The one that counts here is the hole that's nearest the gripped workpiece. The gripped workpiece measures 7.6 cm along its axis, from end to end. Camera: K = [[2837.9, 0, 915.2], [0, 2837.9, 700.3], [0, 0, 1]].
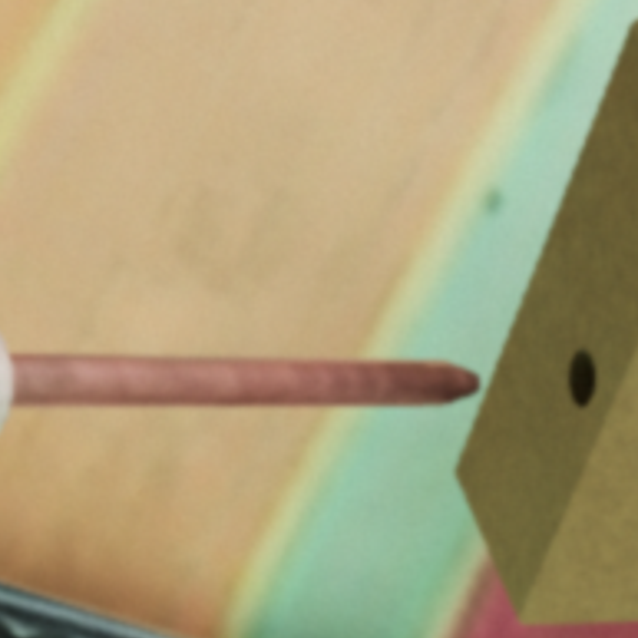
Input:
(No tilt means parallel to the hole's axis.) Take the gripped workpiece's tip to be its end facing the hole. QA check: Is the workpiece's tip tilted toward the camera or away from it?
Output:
The tip is tilted 22° away from the camera.
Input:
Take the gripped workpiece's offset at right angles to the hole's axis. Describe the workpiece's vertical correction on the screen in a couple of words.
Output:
Move it up
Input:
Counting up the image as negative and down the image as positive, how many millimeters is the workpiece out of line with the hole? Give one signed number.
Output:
+0.7 mm
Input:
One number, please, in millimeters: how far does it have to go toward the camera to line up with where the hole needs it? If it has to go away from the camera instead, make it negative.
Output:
+7.9 mm
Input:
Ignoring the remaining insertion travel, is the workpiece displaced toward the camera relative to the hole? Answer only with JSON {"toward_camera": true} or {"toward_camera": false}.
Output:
{"toward_camera": false}
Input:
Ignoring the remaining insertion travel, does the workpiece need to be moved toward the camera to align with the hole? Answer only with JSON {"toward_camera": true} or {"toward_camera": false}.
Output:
{"toward_camera": true}
